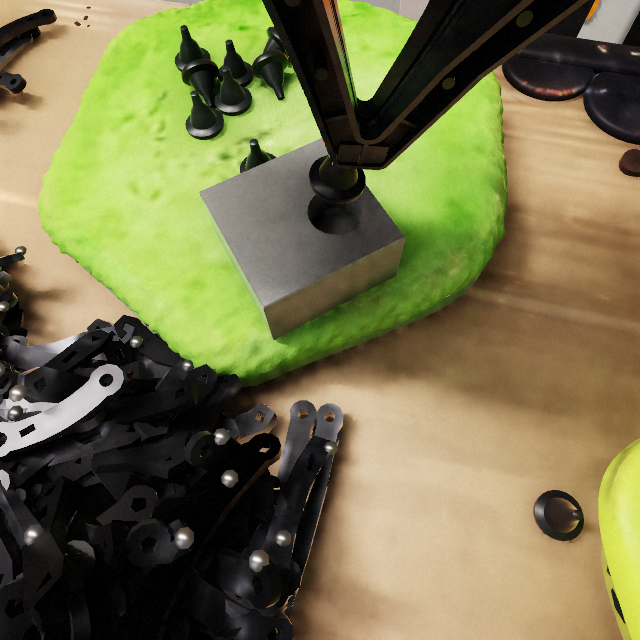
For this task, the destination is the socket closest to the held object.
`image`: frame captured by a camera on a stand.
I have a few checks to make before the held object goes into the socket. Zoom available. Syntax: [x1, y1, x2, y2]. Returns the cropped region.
[270, 140, 420, 290]
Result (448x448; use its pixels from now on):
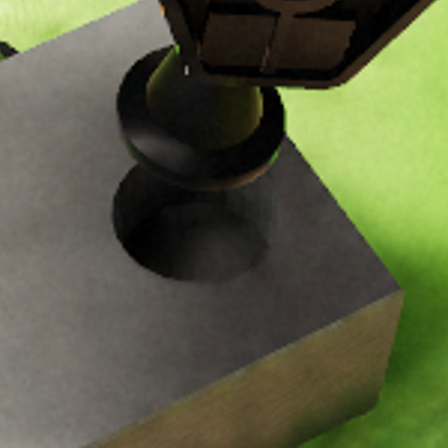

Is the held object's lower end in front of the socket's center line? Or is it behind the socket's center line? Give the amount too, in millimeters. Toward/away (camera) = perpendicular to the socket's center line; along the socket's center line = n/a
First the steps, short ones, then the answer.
Leading end at [197, 129], socket at [195, 211]
Gap along the axis ≈ 14.5 mm
Pushed straight in, it lands at [196, 223]
Its miss has a component of 12.1 px toward the viewer
Scale that way ≈ 8.01 px/mm
Offset = 12.1 / 8.01 = 1.5 mm
So: In front, 1.5 mm

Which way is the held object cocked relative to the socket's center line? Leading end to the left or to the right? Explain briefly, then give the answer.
Leading end at [197, 129]
10 mm back along its center line: [216, 52]
If it were straight, that would be at [197, 53]
The difference has a component of 18.5 px to the right
At about 11.51 px/mm, that's 18.5 / 11.51 = 1.6 mm
Its tail end leans asin(1.6 / 10) = 9° that way, so its leading end points to the left
So: Left

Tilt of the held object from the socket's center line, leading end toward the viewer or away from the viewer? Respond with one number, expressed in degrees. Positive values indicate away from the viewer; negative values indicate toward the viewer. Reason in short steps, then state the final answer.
If it were straight, the held object would be seen about 40° from end-on
It's seen about 42° from end-on
Its tail end leans 42 - 40 = 2° away from the viewer, so its leading end points toward the viewer
So: -2
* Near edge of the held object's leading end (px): [197, 197]
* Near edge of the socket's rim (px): [195, 282]
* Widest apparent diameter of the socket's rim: 169 px
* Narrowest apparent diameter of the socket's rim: 138 px
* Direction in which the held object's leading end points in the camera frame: [-0.13, 0.41, 0.90]
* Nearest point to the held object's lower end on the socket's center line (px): [196, 116]
